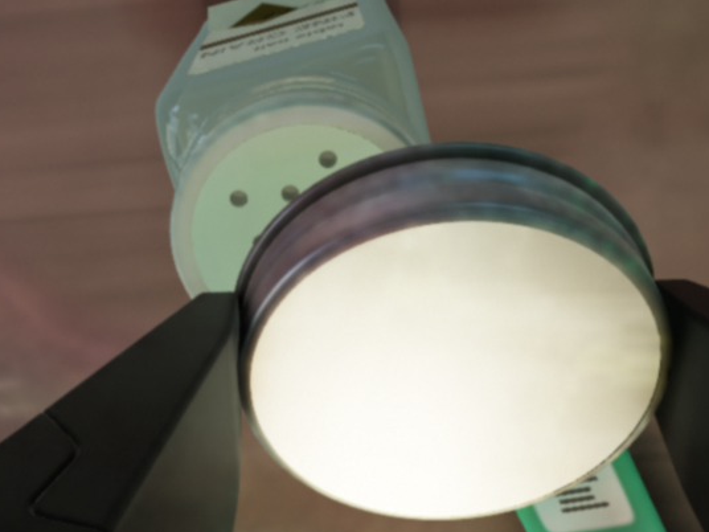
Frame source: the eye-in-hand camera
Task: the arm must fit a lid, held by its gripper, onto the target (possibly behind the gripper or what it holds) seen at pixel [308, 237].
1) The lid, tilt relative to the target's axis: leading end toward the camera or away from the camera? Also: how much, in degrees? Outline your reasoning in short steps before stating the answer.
Leading end at [438, 315]
10 mm back along its center line: [450, 381]
If it were straight, that would be at [451, 361]
The difference has a component of 22.1 px away from the camera
At about 8.87 px/mm, that's 22.1 / 8.87 = 2.5 mm
Its back end leans asin(2.5 / 10) = 14° that way, so its leading end points toward the camera
Answer: toward, 14°
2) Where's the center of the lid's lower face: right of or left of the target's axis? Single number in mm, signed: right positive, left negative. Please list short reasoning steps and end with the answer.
Leading end at [438, 315], target at [308, 237]
Gap along the axis ≈ 31.9 mm
Pushed straight on, it lands at [410, 212]
Its miss has a component of 103.6 px right
Scale that way ≈ 7.2 px/mm
Offset = 103.6 / 7.2 = 14.4 mm
Answer: 14.4
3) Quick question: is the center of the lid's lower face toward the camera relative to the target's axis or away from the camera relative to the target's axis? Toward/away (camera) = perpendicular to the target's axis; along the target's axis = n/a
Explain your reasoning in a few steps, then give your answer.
Leading end at [438, 315], target at [308, 237]
Gap along the axis ≈ 31.9 mm
Pushed straight on, it lands at [410, 212]
Its miss has a component of 11.5 px toward the camera
Scale that way ≈ 6.68 px/mm
Offset = 11.5 / 6.68 = 1.7 mm
Answer: toward
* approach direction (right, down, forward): [0.05, -0.33, 0.94]
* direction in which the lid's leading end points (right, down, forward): [0.03, -0.56, 0.83]
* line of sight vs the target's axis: 22°
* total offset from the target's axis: 14.5 mm
